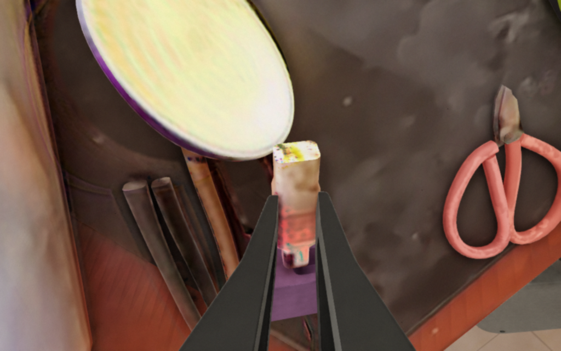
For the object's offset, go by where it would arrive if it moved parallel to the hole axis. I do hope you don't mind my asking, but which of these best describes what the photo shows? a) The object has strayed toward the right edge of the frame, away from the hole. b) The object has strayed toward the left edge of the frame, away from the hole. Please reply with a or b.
b
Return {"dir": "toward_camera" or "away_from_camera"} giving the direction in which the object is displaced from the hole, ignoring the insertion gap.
{"dir": "toward_camera"}
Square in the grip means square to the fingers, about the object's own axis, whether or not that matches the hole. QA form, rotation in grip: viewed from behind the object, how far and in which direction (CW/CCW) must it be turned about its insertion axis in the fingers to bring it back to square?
11° CW
